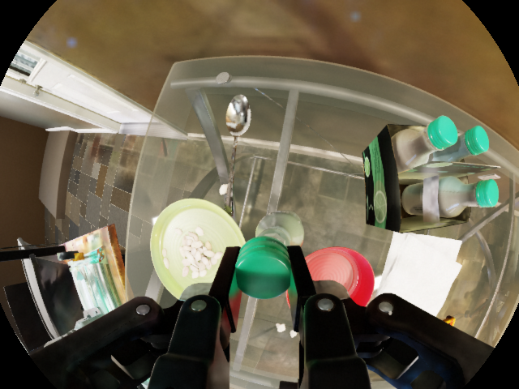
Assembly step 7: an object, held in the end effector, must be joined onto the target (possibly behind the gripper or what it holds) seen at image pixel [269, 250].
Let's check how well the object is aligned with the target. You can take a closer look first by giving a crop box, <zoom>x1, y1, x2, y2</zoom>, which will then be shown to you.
<zoom>220, 180, 330, 290</zoom>
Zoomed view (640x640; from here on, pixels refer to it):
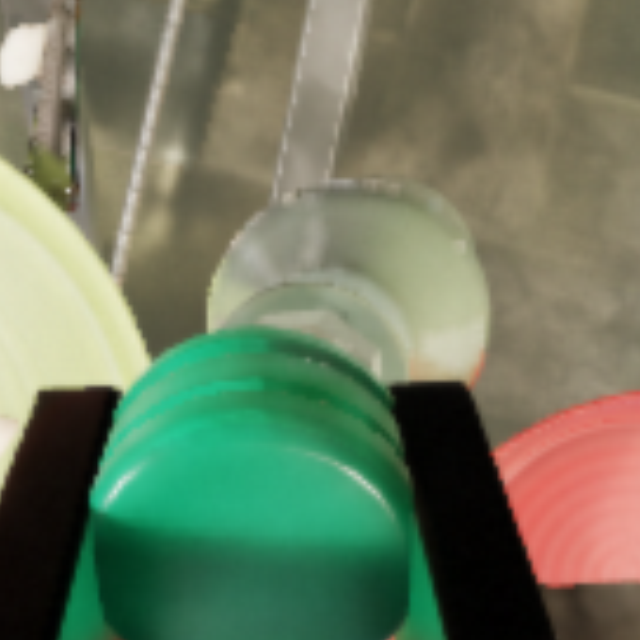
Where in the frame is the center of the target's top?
(289, 409)
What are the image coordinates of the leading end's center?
(258, 461)
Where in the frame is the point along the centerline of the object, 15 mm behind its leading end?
(253, 561)
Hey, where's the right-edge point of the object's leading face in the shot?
(410, 455)
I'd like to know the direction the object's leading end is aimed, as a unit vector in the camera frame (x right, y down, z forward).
[0.04, -0.18, 0.98]
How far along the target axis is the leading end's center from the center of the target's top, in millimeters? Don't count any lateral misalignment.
32.7 mm
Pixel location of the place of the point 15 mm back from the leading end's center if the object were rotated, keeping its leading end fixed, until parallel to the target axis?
(221, 515)
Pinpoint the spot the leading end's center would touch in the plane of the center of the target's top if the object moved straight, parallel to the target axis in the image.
(309, 384)
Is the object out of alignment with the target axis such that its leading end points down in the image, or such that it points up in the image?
up
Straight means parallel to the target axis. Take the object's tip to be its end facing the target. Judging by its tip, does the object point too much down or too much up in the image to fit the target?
up
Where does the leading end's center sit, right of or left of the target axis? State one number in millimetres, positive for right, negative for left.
2.2
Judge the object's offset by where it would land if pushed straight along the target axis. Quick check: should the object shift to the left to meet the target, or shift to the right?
It should shift to the left.
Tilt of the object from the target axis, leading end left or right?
left
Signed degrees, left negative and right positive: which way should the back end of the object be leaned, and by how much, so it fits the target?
-8.6°
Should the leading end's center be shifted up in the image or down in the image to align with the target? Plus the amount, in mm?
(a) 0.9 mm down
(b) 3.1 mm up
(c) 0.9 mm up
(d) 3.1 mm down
d
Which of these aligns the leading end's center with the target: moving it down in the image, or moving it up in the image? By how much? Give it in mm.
down, 3.1 mm
